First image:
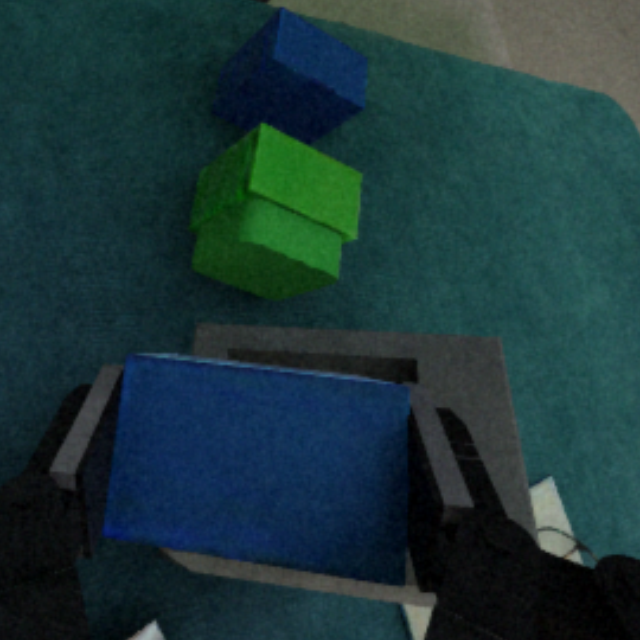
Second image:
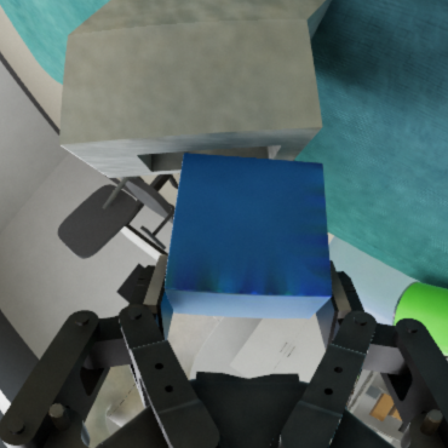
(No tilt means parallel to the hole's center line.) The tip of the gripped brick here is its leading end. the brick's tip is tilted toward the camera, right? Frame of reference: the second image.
no

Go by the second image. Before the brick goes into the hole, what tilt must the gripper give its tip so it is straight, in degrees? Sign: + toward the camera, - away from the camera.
+24°

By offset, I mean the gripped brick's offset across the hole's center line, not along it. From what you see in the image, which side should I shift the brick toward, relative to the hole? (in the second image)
The left

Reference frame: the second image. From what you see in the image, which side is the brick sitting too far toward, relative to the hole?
The right

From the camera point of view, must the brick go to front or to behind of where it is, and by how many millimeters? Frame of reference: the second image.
To behind, 9.9 mm

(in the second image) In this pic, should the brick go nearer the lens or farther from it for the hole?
Farther

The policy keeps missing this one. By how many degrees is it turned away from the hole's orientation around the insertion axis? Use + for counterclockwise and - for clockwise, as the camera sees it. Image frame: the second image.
-2°

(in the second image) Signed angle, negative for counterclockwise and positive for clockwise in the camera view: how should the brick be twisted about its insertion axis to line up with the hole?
-2°

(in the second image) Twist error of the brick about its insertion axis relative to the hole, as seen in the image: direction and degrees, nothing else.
clockwise 2°

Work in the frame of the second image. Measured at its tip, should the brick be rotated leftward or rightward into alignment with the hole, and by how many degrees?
Leftward, 6°
